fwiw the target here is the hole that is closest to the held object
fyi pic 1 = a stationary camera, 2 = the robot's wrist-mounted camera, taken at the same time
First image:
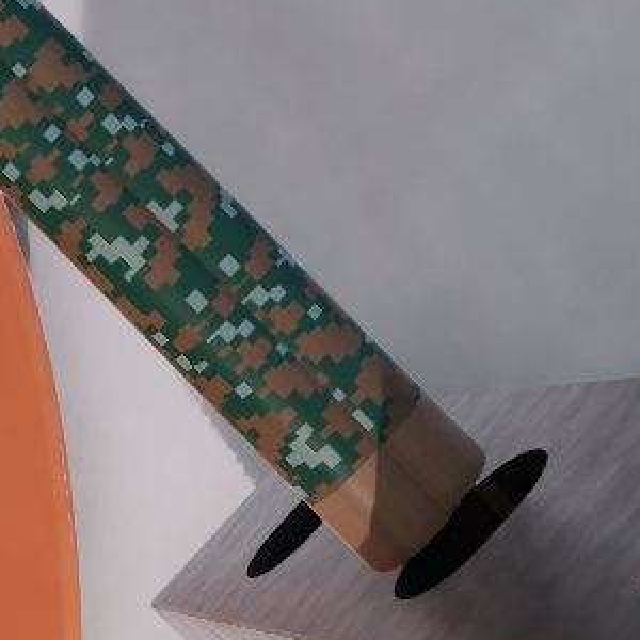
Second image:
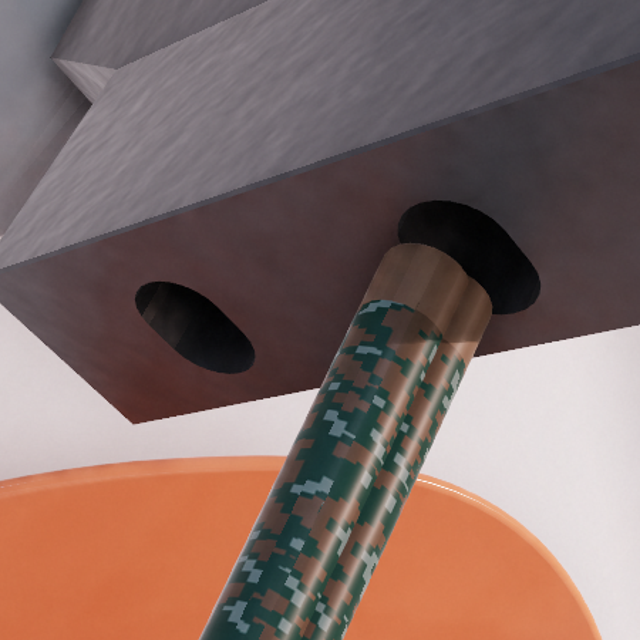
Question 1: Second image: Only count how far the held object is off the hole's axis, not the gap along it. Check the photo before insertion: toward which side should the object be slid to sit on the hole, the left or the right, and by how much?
The right, 2 mm
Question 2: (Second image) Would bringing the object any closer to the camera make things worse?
No
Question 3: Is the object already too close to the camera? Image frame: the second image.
No
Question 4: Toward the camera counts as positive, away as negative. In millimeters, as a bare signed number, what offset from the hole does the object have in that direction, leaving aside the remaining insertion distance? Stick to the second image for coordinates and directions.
-4
